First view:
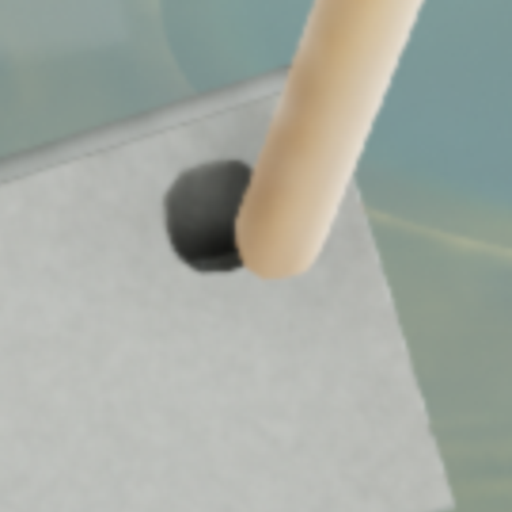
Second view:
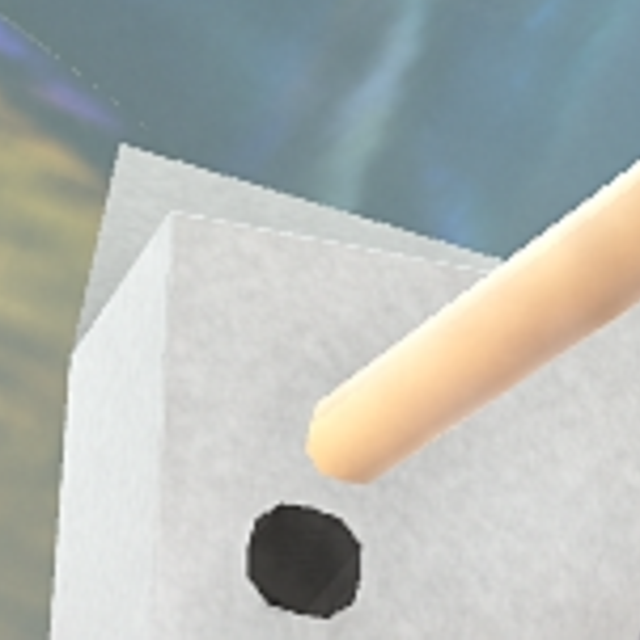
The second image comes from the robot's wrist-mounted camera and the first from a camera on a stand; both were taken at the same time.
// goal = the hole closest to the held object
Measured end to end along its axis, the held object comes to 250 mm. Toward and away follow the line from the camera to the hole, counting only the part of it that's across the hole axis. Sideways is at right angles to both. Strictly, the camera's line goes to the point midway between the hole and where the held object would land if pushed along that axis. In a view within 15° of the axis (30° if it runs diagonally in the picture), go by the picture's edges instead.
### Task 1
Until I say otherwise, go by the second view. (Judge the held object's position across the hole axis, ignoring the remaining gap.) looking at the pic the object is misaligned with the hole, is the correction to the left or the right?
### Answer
to the right
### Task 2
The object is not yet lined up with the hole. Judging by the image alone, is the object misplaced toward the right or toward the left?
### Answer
Toward the left
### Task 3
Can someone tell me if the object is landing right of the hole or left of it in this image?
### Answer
It's landing left of it.
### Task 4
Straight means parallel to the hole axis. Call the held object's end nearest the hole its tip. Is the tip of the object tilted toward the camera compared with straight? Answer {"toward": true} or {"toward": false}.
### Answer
{"toward": false}
